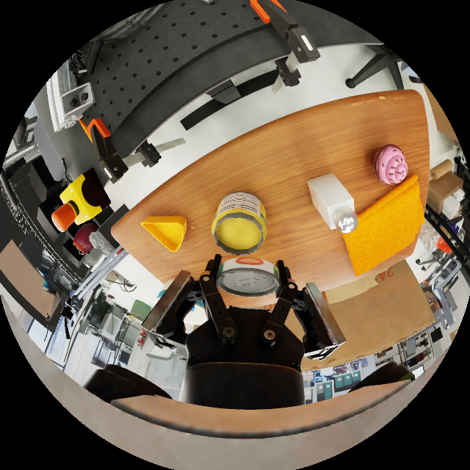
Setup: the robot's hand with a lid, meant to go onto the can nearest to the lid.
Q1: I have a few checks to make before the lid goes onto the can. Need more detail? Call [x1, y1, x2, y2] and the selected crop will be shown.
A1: [180, 180, 300, 300]
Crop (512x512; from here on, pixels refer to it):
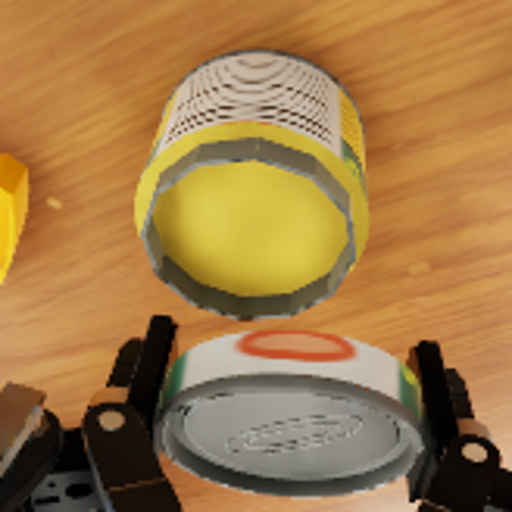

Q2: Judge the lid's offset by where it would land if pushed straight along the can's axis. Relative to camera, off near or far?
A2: Far

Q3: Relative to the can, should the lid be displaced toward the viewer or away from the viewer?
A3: Toward the viewer

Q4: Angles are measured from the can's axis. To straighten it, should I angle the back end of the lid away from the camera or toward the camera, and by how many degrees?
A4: Toward the camera, 9 degrees

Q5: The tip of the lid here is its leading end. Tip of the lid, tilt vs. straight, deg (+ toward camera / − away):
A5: 9°

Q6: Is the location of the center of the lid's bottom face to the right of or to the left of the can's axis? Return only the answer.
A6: Right

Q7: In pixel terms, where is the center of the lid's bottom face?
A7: (292, 400)

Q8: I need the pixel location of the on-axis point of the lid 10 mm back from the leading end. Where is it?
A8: (290, 436)

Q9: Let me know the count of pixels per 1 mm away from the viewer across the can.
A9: 2.9

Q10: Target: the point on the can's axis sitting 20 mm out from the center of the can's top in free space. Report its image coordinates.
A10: (239, 301)

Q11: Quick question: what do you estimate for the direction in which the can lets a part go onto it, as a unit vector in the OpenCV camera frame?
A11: [0.10, -0.64, 0.76]

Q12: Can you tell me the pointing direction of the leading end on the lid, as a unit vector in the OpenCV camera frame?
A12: [0.11, -0.75, 0.65]

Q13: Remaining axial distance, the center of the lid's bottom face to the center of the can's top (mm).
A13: 31.6 mm

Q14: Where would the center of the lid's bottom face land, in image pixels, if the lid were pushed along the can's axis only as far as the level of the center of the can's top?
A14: (298, 308)

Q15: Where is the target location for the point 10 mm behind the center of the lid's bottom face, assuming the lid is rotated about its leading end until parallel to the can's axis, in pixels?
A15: (290, 433)
